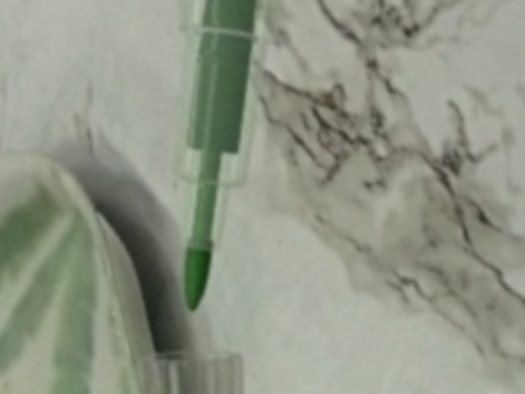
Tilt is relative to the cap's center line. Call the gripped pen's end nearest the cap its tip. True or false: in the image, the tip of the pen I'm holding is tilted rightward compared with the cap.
False
